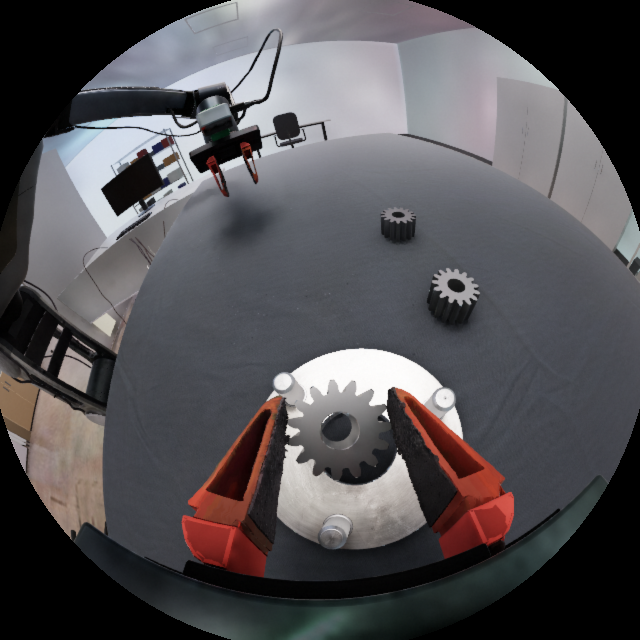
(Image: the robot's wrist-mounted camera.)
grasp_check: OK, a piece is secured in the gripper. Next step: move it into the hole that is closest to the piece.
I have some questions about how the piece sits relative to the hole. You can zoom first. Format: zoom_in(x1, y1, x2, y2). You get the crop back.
zoom_in(270, 340, 480, 550)
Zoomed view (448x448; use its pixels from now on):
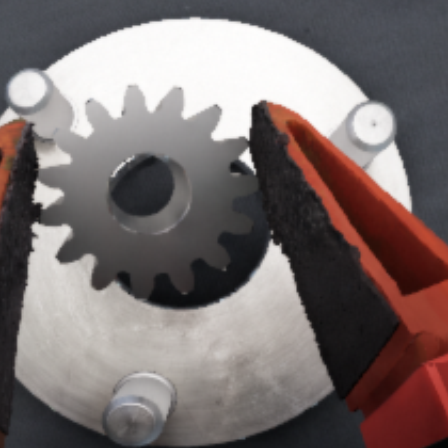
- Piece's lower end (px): x=141, y=185
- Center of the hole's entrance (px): x=183, y=224
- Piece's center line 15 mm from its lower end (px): x=145, y=190
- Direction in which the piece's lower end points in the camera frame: [0.02, 0.39, 0.92]
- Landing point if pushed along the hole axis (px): x=154, y=202
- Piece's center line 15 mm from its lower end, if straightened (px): x=132, y=173

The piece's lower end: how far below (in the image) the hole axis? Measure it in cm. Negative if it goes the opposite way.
-0.7

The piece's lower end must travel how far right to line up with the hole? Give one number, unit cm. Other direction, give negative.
0.8

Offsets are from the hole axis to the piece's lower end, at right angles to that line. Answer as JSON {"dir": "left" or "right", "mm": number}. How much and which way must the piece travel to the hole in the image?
{"dir": "right", "mm": 8}

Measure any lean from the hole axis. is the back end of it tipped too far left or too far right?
right

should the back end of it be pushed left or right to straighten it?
left

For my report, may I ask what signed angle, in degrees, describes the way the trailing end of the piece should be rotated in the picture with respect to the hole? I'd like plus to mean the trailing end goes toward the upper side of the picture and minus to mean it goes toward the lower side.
+14°

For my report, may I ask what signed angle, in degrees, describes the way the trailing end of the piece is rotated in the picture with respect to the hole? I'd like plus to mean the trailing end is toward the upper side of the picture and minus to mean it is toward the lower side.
-14°
